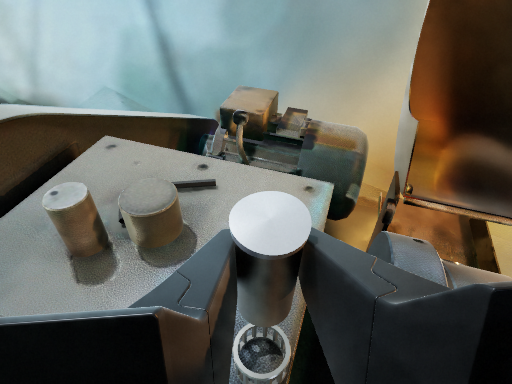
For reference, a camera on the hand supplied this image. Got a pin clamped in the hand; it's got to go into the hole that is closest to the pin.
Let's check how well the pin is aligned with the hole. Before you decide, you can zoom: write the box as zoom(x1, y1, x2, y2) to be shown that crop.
zoom(110, 84, 410, 384)
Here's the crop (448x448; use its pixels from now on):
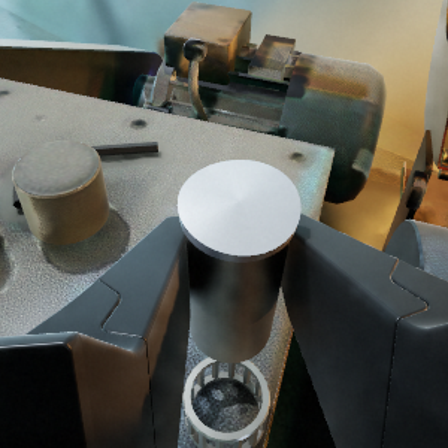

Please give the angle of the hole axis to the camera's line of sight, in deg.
23.6

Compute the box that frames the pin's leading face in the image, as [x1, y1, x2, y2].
[189, 286, 271, 364]

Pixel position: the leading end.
(230, 323)

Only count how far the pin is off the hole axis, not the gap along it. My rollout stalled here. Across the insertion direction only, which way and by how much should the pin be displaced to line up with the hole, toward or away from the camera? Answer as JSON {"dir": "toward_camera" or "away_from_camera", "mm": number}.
{"dir": "toward_camera", "mm": 2}

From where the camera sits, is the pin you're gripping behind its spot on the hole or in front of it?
Behind

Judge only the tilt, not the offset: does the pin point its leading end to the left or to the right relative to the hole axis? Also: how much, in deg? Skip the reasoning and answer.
0.4° left

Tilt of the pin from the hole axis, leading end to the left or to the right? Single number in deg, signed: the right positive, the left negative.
-0.4

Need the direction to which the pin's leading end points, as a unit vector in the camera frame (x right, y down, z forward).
[-0.02, 0.70, 0.72]

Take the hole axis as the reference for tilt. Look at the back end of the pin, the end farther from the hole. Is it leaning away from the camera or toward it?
Toward it

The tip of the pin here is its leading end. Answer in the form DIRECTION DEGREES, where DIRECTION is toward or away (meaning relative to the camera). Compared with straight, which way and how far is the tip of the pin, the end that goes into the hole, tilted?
away 4.3

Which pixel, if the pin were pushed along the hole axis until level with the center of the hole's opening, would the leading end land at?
(226, 386)

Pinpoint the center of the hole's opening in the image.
(226, 394)
